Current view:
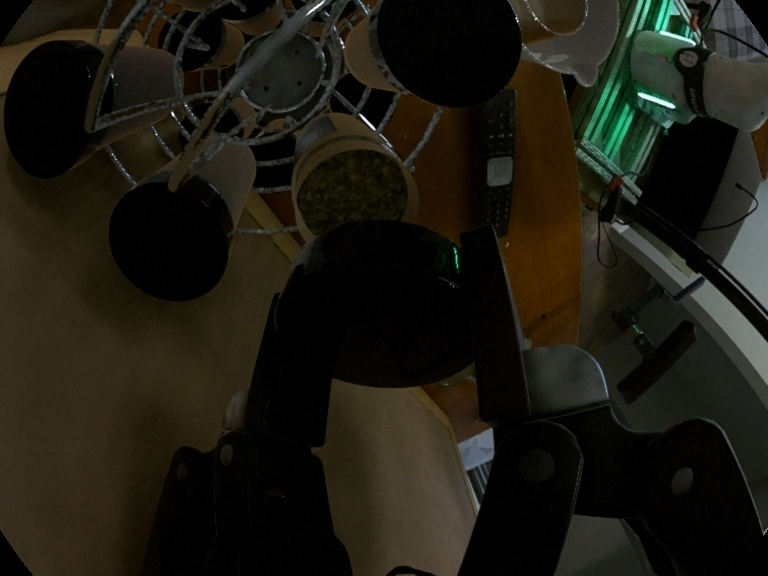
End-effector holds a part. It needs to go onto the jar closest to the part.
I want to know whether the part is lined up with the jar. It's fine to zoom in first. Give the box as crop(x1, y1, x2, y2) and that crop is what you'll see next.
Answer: crop(180, 50, 520, 390)
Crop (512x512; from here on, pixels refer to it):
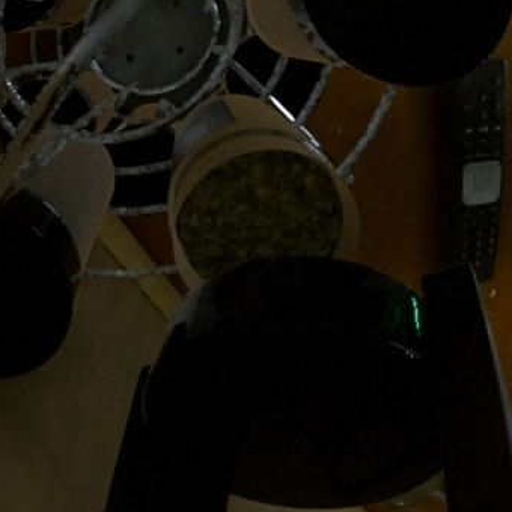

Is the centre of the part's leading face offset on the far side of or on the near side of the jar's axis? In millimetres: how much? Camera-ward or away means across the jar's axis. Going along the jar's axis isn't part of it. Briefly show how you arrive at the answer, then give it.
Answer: Leading end at [306, 375], jar at [263, 228]
Gap along the axis ≈ 42.6 mm
Pushed straight on, it lands at [263, 254]
Its miss has a component of 24.8 px to the far side
Scale that way ≈ 3.98 px/mm
Offset = 24.8 / 3.98 = 6.2 mm
Answer: far side, 6.2 mm

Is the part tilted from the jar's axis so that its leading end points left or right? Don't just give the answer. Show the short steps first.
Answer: Leading end at [306, 375]
10 mm back along its center line: [301, 428]
If it were straight, that would be at [323, 420]
The difference has a component of 23.4 px left
At about 7.13 px/mm, that's 23.4 / 7.13 = 3.3 mm
Its back end leans asin(3.3 / 10) = 19° that way, so its leading end points right
Answer: right

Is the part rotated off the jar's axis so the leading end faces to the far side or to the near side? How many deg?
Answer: near side, 4°

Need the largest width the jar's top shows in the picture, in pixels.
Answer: 165 px

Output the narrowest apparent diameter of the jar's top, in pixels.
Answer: 148 px

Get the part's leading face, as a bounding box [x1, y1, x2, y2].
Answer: [163, 253, 453, 451]

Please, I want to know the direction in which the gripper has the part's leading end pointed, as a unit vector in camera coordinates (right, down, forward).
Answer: [0.07, -0.74, 0.67]

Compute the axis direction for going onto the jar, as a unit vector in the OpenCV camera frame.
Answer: [-0.23, -0.61, 0.75]

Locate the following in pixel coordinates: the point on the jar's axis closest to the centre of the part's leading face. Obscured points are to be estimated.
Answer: [309, 340]
